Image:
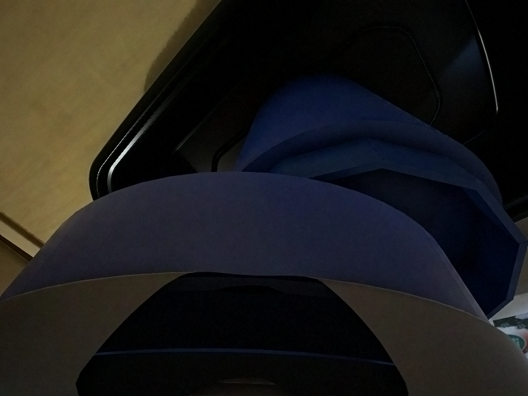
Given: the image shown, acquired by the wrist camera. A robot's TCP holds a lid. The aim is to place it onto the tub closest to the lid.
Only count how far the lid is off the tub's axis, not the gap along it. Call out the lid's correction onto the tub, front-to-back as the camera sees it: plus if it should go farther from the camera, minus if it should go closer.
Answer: +4.2 mm
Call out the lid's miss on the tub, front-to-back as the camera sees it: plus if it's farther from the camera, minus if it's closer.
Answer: -4.2 mm
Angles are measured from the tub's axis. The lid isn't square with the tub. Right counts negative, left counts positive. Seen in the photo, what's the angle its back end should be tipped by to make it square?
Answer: 2°
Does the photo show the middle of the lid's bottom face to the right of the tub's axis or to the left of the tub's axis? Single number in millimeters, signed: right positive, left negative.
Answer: -22.9
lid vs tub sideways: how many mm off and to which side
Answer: 22.9 mm, left
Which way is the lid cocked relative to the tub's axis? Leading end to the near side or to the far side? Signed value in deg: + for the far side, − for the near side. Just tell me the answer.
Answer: -10
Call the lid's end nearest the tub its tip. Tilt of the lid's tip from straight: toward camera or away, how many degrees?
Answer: Toward, 10°
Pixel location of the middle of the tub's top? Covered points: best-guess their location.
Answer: (355, 295)
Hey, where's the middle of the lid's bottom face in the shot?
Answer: (249, 320)
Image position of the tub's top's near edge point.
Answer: (366, 162)
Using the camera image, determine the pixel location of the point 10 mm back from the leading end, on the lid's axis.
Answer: (246, 379)
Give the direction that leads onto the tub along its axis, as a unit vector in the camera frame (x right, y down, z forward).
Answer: [0.08, -0.52, 0.85]
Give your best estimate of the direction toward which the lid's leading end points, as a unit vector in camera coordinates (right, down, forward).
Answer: [0.01, -0.65, 0.76]
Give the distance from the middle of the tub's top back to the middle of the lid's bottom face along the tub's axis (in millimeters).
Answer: 8.8
